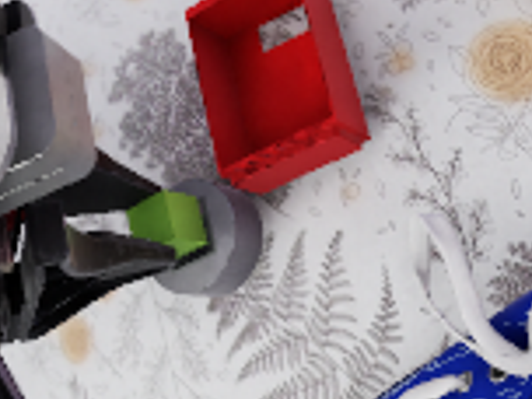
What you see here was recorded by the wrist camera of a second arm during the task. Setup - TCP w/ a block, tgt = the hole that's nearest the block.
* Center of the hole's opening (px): (186,236)
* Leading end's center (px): (183,229)
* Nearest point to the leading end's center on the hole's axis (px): (186,236)
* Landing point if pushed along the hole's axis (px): (183,229)
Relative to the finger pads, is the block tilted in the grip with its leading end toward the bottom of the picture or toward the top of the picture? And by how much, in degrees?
Up, 1 degree
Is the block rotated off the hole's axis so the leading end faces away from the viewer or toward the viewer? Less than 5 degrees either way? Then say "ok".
ok
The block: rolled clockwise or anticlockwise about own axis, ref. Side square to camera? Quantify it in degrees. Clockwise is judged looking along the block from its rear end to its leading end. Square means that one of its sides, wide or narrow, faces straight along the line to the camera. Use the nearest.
Anticlockwise, 30 degrees
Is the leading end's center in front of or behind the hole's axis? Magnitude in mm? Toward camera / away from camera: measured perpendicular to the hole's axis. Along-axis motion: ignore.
Unclear from this view: somewhere between 4 mm in front and 6 mm behind. A closer look or another angle would help.
